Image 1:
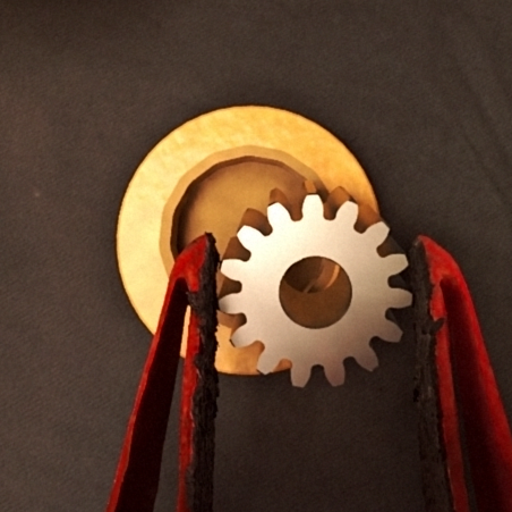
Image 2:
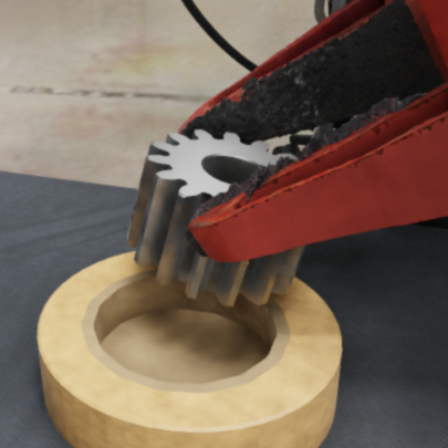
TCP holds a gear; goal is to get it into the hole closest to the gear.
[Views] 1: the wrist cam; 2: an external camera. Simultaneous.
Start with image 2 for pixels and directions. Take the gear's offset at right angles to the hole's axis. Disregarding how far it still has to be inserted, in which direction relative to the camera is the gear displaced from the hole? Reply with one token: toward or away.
away
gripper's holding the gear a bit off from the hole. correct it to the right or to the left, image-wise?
to the left
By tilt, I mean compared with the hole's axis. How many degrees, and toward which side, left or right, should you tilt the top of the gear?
13 degrees, left
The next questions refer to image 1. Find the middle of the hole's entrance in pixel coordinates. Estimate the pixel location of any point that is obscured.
(250, 234)
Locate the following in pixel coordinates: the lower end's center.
(309, 263)
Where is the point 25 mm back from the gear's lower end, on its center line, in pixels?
(315, 292)
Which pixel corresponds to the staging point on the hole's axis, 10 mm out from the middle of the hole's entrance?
(249, 233)
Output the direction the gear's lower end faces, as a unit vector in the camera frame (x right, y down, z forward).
[-0.01, -0.04, 1.00]
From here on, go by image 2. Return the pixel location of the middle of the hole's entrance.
(182, 323)
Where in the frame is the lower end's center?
(208, 254)
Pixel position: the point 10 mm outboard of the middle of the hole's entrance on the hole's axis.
(182, 290)
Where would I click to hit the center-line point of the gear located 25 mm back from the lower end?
(234, 170)
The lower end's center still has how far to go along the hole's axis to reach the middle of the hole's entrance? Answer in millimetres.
10 mm
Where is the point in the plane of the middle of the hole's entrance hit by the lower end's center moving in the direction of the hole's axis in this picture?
(208, 287)
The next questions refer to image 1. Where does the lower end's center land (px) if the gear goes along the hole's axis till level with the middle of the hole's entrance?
(307, 262)
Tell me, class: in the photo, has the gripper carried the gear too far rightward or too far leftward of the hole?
It has carried it too far rightward.
